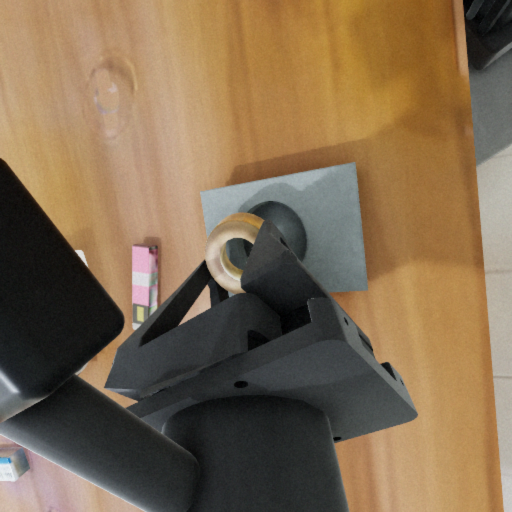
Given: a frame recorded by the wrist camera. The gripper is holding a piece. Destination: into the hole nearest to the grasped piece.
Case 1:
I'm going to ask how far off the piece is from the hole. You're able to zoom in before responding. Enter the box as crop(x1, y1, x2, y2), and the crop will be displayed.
crop(170, 180, 340, 350)
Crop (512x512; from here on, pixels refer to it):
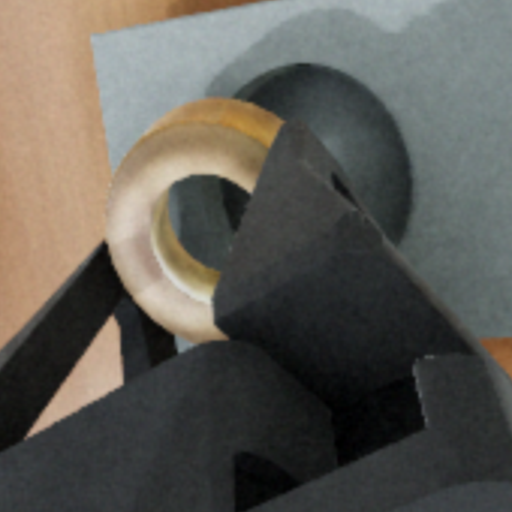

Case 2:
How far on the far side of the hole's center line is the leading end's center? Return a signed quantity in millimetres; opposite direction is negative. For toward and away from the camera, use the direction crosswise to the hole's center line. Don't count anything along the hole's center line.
+13.7

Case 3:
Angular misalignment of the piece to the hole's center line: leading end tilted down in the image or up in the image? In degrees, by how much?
15.3° up

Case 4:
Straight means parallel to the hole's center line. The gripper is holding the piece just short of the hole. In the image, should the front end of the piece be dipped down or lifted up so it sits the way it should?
down

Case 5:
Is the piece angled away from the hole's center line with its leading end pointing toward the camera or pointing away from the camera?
away

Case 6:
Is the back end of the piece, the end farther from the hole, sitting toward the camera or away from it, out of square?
Toward the camera

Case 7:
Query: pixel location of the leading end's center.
(225, 212)

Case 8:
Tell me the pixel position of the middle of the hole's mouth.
(302, 185)

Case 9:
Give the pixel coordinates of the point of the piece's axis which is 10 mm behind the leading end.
(214, 230)

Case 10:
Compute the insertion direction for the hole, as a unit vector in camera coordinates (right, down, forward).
[0.32, -0.14, 0.93]

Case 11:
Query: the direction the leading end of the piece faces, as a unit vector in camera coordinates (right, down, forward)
[0.18, -0.37, 0.91]

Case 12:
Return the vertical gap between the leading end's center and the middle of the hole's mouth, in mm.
10.7

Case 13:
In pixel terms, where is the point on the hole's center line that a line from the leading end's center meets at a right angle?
(286, 191)

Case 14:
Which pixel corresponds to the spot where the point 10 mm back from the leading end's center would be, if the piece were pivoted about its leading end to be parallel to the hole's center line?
(206, 219)

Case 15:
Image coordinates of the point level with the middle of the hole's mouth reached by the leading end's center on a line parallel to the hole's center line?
(243, 205)
